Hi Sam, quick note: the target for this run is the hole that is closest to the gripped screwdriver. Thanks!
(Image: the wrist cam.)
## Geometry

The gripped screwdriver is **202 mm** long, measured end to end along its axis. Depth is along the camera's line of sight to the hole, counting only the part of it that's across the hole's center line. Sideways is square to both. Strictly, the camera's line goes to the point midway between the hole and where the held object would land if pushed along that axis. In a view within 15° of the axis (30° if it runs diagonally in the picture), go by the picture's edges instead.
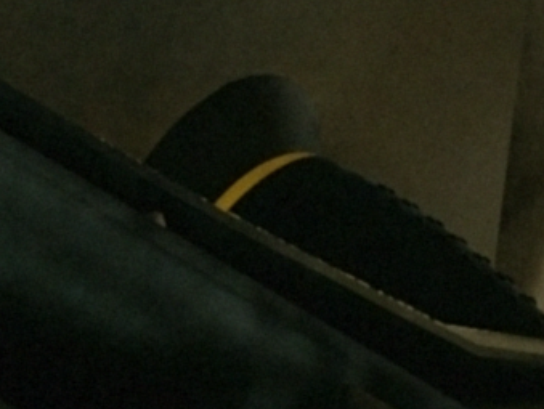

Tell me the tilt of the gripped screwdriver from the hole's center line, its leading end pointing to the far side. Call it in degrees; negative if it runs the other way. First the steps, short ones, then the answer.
If it were straight, the gripped screwdriver would be seen about 55° from end-on
It's seen about 65° from end-on
Its rear end leans 65 - 55 = 10° to the far side, so its leading end points to the near side
Answer: -10
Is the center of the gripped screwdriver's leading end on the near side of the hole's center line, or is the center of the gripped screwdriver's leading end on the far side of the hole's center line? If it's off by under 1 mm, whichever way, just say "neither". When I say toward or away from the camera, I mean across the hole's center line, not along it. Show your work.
Leading end at (238, 210), hole at (222, 202)
Gap along the axis ≈ 2.1 mm
Pushed straight in, it lands at (225, 201)
Its miss has a component of 1.3 px to the far side
Scale that way ≈ 5.26 px/mm
Offset = 1.3 / 5.26 = 0.2 mm
Answer: neither
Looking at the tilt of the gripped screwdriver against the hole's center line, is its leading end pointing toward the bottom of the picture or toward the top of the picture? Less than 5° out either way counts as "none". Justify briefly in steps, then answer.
Leading end at (238, 210)
10 mm back along its center line: (299, 269)
If it were straight, that would be at (299, 256)
The difference has a component of 10.9 px toward the bottom of the picture
At about 9.37 px/mm, that's 10.9 / 9.37 = 1.2 mm
Its rear end leans asin(1.2 / 10) = 7° that way, so its leading end points toward the top of the picture
Answer: up
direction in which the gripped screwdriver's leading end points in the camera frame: [-0.64, -0.60, 0.48]
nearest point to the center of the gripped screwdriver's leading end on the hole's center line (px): (235, 212)
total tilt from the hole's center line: 12°
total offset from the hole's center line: 0.4 mm
